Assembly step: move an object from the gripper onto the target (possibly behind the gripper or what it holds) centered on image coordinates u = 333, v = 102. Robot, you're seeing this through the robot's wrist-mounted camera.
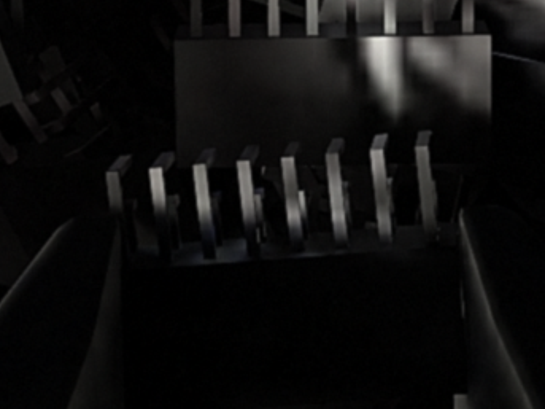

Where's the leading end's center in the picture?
[286, 260]
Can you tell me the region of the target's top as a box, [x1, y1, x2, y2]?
[172, 33, 492, 169]
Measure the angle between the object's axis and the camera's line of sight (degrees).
18°
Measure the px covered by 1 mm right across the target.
15.3
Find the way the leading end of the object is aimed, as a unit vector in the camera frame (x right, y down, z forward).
[0.11, -0.09, 0.99]
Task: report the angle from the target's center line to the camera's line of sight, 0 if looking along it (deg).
14°
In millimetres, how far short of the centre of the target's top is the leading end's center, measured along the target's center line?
Unclear when looking along the axis: about 4 to 17 mm. A side view would settle it.
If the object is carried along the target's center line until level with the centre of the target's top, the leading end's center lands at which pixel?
[289, 195]
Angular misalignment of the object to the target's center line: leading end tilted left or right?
right
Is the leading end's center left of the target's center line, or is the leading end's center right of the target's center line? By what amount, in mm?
left, 3 mm
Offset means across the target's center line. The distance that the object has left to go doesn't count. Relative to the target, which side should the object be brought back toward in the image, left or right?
Right
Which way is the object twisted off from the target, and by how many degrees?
Counterclockwise, 5°
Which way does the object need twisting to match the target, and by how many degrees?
Clockwise, 5°
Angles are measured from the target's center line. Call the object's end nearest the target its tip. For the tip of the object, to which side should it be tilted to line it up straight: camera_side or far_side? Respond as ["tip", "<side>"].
["tip", "camera_side"]
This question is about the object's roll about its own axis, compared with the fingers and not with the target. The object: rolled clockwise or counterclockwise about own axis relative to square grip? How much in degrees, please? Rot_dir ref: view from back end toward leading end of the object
counterclockwise, 5°
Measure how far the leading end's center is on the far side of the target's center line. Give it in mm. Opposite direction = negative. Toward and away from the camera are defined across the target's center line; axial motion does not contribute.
6
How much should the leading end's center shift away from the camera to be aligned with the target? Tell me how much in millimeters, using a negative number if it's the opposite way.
-6
